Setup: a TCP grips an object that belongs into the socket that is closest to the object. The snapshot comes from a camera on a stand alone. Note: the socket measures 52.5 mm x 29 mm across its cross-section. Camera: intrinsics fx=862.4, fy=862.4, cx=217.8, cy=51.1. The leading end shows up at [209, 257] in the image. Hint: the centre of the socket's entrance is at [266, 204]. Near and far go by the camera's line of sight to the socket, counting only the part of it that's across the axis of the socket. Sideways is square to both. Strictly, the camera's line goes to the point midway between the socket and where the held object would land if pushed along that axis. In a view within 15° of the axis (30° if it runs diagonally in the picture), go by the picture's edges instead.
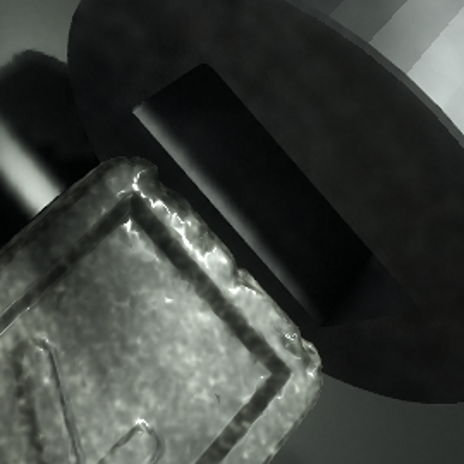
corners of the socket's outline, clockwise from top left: [131, 110], [202, 55], [424, 312], [320, 327]
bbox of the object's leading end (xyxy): [105, 145, 332, 352]
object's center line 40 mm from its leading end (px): [36, 444]
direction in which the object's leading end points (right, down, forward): [0.65, -0.59, 0.48]
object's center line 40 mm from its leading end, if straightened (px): [43, 446]
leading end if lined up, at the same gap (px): [236, 238]
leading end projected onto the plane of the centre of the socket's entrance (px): [238, 224]
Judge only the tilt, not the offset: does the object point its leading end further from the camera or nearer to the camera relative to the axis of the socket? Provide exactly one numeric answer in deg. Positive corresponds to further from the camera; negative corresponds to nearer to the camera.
-6
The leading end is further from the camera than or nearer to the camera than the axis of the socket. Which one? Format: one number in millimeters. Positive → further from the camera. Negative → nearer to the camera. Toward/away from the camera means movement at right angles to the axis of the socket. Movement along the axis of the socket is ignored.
+12.3
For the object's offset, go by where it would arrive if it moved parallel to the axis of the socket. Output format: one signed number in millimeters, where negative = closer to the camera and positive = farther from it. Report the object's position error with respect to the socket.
12.3
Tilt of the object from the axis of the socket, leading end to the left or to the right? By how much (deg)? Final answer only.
right, 1°
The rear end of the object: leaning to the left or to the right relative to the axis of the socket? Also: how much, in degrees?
left, 1°
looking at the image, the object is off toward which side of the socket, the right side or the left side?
the left side
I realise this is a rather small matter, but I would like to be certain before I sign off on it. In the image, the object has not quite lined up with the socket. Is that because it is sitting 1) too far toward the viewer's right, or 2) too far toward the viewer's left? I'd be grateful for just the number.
2
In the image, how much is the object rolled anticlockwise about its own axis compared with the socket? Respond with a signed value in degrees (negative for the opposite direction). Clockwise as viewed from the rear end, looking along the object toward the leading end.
+3
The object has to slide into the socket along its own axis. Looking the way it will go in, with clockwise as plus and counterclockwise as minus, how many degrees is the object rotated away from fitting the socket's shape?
-3°
